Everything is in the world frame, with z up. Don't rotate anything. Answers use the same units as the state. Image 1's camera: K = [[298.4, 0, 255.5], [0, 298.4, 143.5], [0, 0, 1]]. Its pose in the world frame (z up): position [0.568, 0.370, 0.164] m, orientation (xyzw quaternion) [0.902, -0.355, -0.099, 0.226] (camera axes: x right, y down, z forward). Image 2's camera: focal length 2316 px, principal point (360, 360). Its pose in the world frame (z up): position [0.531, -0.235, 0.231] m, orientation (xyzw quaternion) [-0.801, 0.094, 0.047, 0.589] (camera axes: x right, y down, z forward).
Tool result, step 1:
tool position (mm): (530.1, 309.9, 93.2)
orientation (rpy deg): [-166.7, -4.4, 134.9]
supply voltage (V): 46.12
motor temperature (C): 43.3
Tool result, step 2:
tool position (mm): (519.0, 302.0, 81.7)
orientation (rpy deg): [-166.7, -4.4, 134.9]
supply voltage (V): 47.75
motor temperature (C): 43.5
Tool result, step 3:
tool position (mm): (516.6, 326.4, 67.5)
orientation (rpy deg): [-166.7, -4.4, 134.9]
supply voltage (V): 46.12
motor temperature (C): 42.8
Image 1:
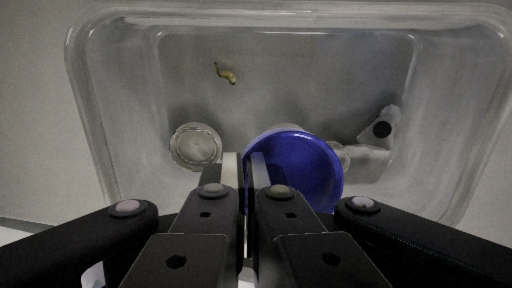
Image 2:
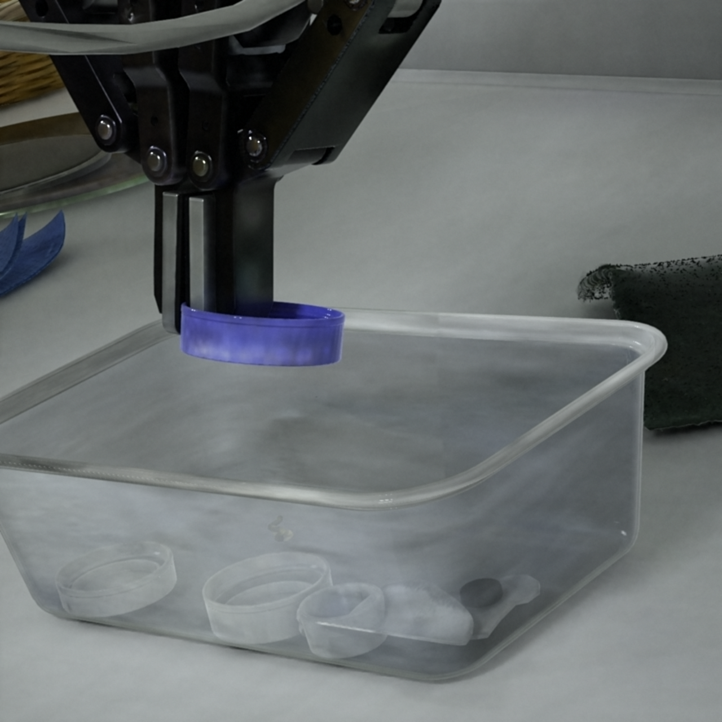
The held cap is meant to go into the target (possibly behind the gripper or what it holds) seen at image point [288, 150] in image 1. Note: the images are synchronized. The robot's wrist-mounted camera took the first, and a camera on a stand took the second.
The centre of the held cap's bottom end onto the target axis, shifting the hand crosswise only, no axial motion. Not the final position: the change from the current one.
(5.5, 3.1, 0.0)
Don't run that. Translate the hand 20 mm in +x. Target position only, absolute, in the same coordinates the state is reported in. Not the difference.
(536.6, 326.4, 67.5)
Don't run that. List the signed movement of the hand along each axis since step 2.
(-2.4, 24.4, -14.2)
